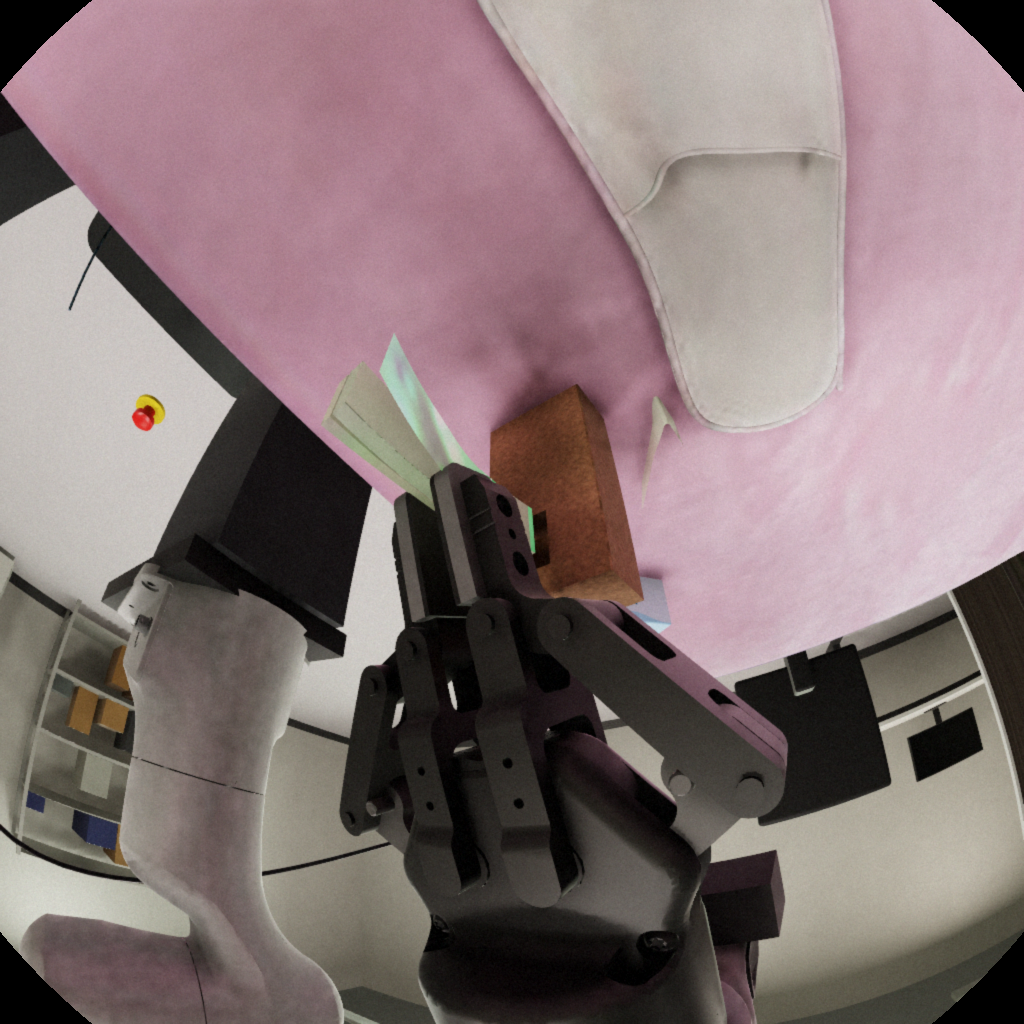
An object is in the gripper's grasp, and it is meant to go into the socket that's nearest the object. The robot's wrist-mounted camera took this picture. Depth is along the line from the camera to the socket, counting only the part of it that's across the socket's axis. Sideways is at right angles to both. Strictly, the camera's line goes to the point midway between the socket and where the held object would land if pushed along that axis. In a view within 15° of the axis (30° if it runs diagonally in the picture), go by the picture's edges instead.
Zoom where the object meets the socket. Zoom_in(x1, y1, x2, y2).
zoom_in(380, 360, 610, 590)
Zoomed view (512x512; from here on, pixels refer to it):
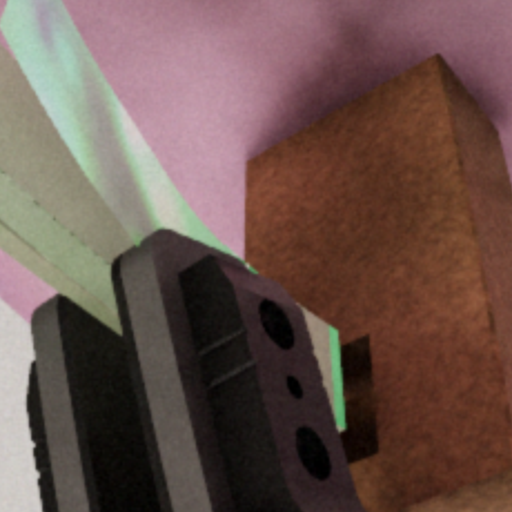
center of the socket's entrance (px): (337, 406)
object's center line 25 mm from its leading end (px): (208, 303)
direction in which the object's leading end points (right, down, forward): [0.60, 0.51, 0.62]
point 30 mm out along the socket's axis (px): (209, 302)
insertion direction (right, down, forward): [0.59, 0.50, 0.63]
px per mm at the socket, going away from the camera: 4.5
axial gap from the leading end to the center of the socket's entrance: 2.8 mm
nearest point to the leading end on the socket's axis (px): (326, 397)
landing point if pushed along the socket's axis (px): (326, 399)
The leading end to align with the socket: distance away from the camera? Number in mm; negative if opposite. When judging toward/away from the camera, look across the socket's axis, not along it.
-2.8
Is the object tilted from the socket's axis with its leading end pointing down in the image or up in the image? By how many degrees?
0°
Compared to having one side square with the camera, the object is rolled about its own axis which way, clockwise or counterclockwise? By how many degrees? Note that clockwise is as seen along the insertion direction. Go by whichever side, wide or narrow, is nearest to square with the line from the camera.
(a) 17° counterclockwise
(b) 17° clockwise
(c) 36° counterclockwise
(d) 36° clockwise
d
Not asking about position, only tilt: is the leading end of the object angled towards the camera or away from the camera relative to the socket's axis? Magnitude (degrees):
1° towards
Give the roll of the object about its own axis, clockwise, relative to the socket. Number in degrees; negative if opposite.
-2
